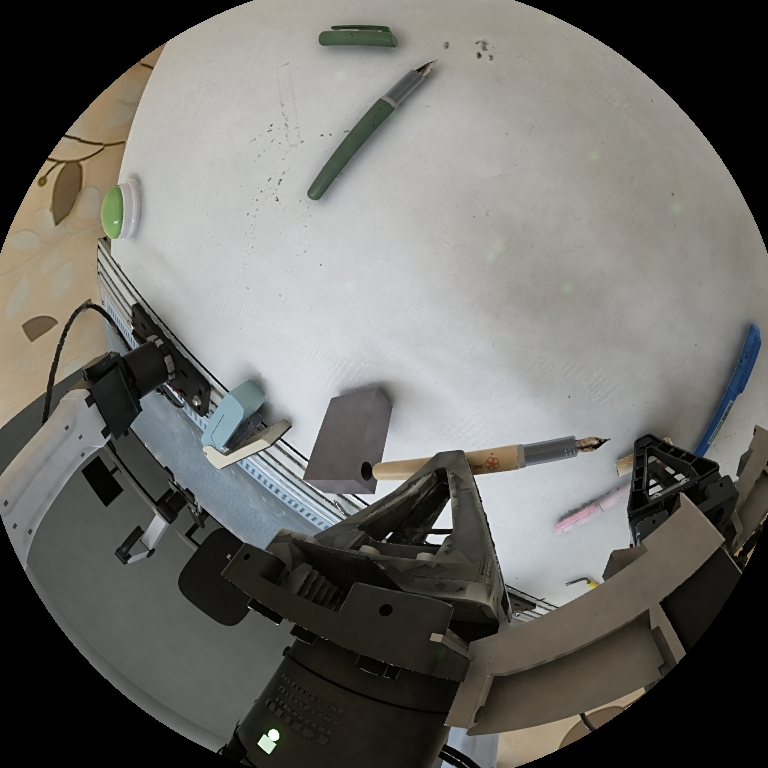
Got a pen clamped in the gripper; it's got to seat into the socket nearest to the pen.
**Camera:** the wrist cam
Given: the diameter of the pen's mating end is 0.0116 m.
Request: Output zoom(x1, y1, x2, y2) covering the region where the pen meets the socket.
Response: zoom(330, 410, 440, 520)
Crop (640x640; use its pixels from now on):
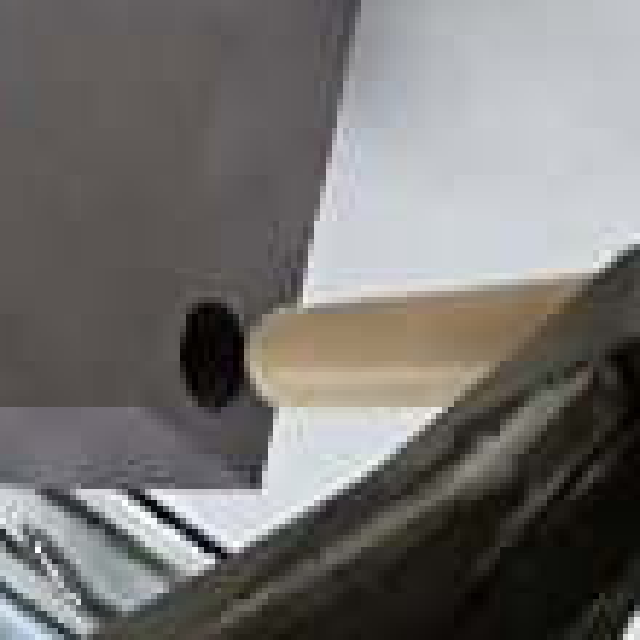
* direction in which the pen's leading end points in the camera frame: [-0.85, 0.21, 0.48]
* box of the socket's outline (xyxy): [180, 299, 245, 412]
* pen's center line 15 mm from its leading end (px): (390,352)
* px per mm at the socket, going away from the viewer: 5.3
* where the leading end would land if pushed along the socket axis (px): (166,364)
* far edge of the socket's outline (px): (245,354)
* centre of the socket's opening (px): (214,356)
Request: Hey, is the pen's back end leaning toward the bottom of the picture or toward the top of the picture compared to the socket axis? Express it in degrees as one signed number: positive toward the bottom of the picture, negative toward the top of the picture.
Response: 0
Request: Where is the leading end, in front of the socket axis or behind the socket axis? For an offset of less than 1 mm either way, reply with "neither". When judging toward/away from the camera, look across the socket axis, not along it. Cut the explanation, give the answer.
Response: in front
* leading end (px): (259,360)
